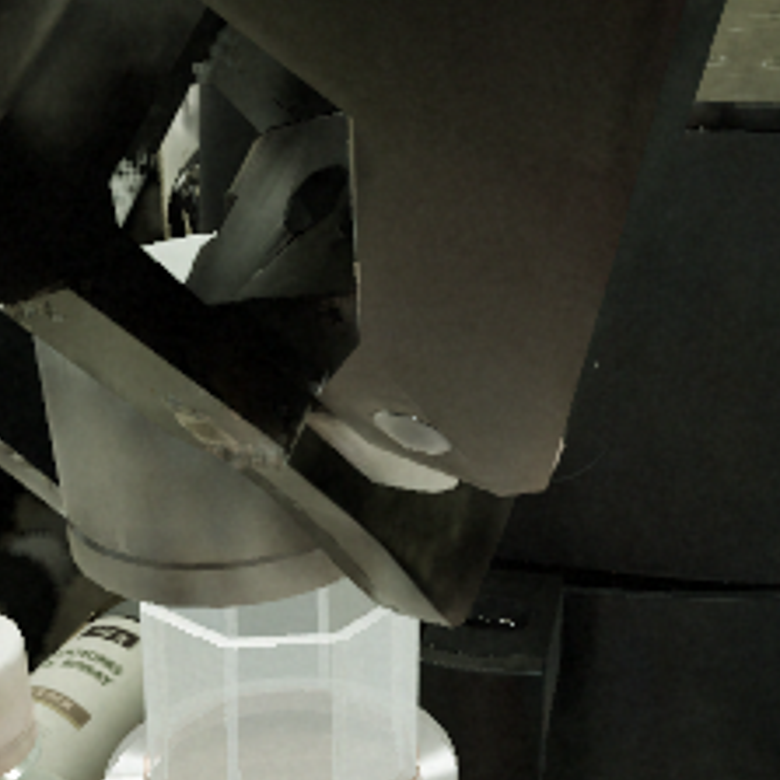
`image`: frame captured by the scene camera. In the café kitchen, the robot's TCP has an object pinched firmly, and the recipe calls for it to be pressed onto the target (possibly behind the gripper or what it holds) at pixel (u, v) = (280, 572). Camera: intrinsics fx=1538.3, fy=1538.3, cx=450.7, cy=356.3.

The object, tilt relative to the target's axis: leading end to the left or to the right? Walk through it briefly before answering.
Leading end at [246, 518]
10 mm back along its center line: [230, 423]
If it were straight, that would be at [241, 420]
The difference has a component of 11.1 px to the left
At about 11.17 px/mm, that's 11.1 / 11.17 = 1.0 mm
Its top leans asin(1.0 / 10) = 6° that way, so its leading end points to the right
So: Right
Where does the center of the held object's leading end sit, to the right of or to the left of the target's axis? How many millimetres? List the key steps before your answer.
Leading end at [246, 518], target at [280, 572]
Gap along the axis ≈ 4.1 mm
Pushed straight on, it lands at [248, 558]
Its miss has a component of 32.1 px to the left
Scale that way ≈ 10.83 px/mm
Offset = 32.1 / 10.83 = 3.0 mm
So: 3.0 mm left
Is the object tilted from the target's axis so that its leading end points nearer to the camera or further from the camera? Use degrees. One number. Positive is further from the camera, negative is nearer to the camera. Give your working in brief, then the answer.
If it were straight, the object would be seen about 63° from end-on
It's seen about 60° from end-on
Its top leans 63 - 60 = 3° nearer to the camera, so its leading end points further from the camera
So: 3
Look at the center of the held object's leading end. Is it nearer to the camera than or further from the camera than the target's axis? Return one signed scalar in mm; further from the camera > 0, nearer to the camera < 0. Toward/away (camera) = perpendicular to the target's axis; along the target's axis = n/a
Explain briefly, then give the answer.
Leading end at [246, 518], target at [280, 572]
Gap along the axis ≈ 4.1 mm
Pushed straight on, it lands at [248, 558]
Its miss has a component of 16.4 px further from the camera
Scale that way ≈ 5.19 px/mm
Offset = 16.4 / 5.19 = 3.2 mm
So: 3.2
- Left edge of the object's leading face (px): [72, 543]
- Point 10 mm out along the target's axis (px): [277, 474]
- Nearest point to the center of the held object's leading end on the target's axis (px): [279, 532]
